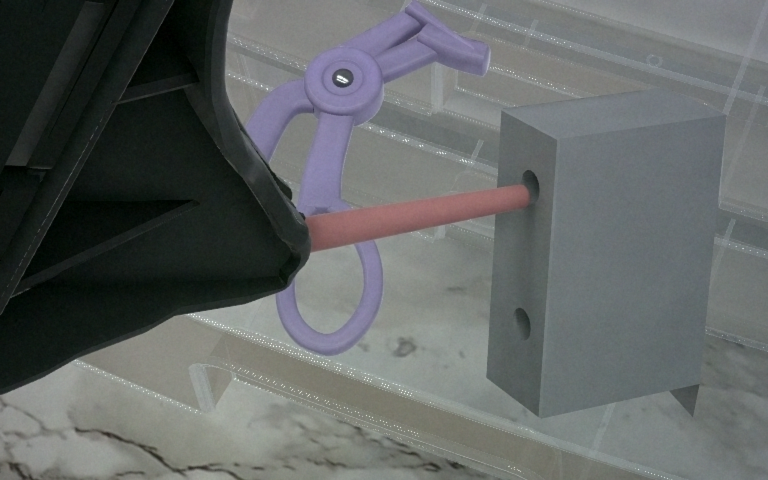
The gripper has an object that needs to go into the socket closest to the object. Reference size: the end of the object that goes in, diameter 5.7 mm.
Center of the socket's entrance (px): (530, 186)
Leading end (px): (525, 195)
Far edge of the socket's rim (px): (521, 188)
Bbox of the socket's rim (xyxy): [521, 170, 539, 203]
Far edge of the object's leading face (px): (518, 196)
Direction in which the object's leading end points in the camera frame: [0.85, -0.16, 0.50]
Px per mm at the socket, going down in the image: 5.1
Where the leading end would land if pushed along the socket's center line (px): (530, 194)
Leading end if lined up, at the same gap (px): (524, 187)
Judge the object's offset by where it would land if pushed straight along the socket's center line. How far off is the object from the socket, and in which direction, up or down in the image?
1.5 mm down
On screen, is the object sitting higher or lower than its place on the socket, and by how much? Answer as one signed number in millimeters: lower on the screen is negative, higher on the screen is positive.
-1.5 mm
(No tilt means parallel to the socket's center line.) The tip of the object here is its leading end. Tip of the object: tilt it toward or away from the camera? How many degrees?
Toward, 3.2°
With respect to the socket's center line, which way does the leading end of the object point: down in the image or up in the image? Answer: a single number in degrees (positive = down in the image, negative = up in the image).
-0.9
